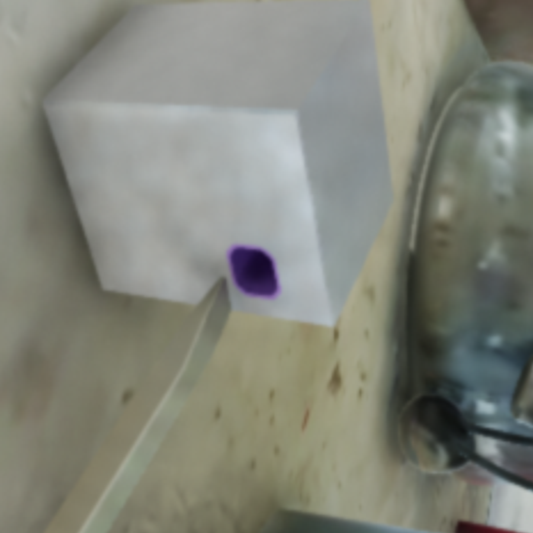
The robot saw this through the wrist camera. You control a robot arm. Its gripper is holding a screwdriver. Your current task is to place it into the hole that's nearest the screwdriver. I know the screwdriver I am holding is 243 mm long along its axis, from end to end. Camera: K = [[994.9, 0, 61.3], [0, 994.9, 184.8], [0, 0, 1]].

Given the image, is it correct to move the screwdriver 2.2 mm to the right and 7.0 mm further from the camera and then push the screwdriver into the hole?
Not yet. That move goes the wrong way. Tilt the screwdriver's back end 5° further from the camera, pivoting on its leading end. Shift the screwdriver 2.2 mm to the right and 7.0 mm nearer to the camera. Then push it straight in.
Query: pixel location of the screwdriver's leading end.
(226, 293)
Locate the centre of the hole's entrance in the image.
(253, 272)
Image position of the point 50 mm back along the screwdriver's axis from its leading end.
(103, 489)
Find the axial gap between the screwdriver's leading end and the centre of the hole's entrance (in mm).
1.6 mm
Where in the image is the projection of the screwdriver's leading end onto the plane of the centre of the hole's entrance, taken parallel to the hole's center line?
(229, 287)
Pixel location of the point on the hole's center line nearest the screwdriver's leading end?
(250, 277)
